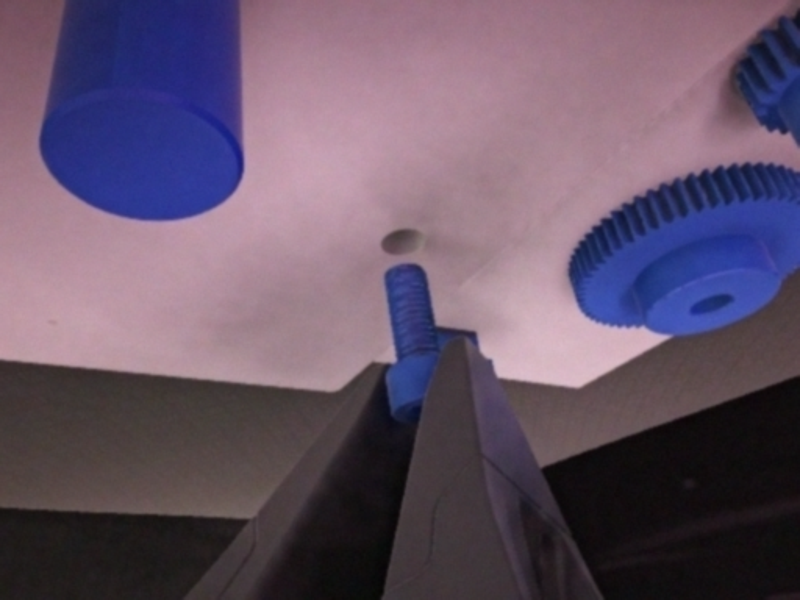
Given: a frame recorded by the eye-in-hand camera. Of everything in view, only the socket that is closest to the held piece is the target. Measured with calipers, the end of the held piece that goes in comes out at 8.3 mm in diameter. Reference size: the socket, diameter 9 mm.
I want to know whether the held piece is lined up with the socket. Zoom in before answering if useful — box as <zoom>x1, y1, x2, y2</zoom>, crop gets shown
<zoom>250, 170, 500, 420</zoom>
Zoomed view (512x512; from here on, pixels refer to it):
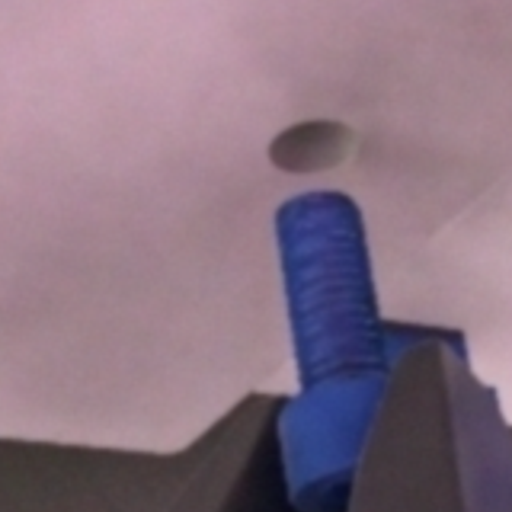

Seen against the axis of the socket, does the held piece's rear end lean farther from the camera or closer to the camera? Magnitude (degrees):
0°

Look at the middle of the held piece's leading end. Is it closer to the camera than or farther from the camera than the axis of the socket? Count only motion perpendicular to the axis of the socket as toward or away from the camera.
closer
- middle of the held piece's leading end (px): [317, 214]
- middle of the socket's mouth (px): [314, 148]
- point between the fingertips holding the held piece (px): [377, 385]
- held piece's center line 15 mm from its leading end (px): [342, 353]
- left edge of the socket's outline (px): [269, 156]
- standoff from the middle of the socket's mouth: 9.1 mm
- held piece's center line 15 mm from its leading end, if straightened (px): [341, 354]
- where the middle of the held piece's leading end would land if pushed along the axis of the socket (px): [304, 136]
